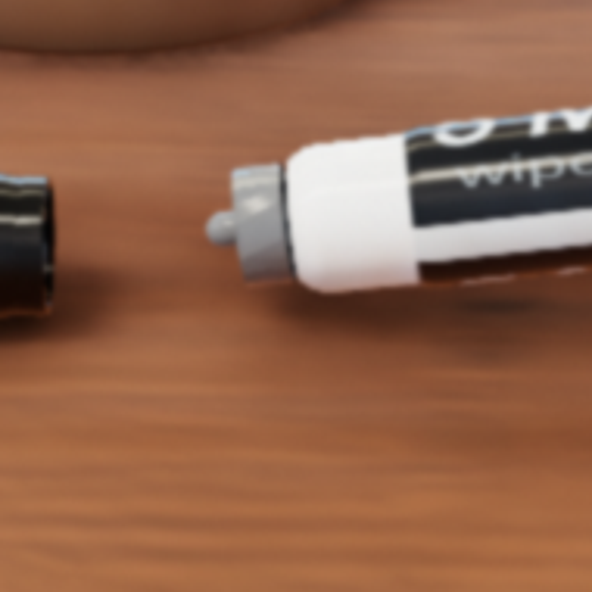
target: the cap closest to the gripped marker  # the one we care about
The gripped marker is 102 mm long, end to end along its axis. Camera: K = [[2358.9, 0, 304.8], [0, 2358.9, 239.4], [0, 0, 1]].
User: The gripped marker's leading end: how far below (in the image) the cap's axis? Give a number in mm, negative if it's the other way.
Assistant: -1.9
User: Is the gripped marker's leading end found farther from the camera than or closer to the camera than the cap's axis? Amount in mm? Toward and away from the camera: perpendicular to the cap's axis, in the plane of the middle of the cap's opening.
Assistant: Can't tell exactly from this view: somewhere between 11.0 mm closer and 6.0 mm farther. A closer look or another angle would help.
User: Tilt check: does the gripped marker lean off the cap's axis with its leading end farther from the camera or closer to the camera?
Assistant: Farther
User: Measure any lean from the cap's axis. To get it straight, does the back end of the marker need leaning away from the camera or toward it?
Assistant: Away from the camera
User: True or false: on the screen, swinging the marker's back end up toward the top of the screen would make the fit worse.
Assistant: True
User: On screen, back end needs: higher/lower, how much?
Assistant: Lower, 7°
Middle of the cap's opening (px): (49, 246)
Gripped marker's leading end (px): (206, 231)
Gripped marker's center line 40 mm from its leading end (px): (568, 190)
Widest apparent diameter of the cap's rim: 124 px
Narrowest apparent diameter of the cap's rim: 11 px
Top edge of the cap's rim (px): (50, 182)
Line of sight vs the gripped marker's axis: 83°
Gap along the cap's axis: 17.3 mm
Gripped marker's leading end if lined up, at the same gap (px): (206, 248)
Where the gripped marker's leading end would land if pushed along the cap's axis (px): (48, 228)
